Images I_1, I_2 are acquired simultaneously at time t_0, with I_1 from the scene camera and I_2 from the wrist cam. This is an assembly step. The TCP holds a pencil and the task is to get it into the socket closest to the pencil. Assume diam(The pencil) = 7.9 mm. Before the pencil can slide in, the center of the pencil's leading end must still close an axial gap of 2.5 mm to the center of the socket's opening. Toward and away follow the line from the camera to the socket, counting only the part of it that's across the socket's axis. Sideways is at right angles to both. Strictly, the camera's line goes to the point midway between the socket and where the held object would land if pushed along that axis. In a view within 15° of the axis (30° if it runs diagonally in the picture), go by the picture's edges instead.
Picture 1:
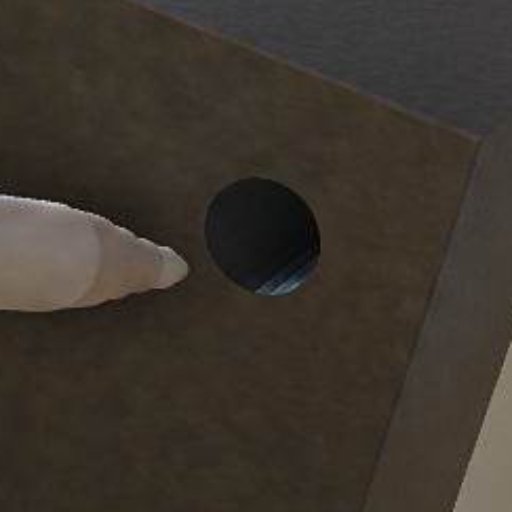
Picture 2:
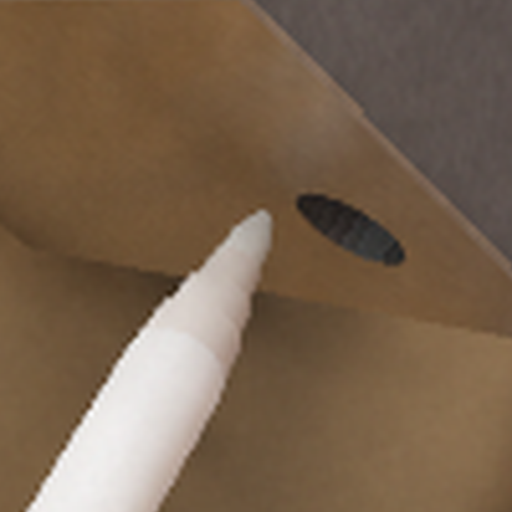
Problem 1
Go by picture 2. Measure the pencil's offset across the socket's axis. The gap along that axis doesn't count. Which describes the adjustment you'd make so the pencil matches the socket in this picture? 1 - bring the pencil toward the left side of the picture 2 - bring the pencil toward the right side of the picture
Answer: 2
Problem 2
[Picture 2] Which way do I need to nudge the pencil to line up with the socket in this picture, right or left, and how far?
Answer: Right, 6.5 mm
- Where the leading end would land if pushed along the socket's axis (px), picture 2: (280, 191)
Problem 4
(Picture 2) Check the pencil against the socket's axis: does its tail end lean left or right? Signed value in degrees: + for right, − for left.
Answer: 1
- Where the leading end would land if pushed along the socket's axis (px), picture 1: (195, 259)
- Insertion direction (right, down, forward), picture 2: [0.51, -0.84, 0.20]
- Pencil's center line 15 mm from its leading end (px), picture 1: (72, 259)
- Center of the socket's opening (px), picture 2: (350, 229)
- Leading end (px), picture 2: (265, 216)
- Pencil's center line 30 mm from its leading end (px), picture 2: (105, 489)
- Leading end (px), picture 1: (181, 269)
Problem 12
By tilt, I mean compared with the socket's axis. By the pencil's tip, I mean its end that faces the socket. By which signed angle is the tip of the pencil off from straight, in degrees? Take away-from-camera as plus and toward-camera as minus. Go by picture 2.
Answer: +22°
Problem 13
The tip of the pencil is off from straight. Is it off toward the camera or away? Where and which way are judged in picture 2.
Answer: away
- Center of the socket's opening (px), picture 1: (262, 236)
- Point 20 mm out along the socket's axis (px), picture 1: (146, 322)
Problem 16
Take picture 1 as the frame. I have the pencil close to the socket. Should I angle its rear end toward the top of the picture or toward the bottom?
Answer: Bottom
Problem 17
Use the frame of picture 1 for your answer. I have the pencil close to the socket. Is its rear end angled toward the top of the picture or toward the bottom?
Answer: Top
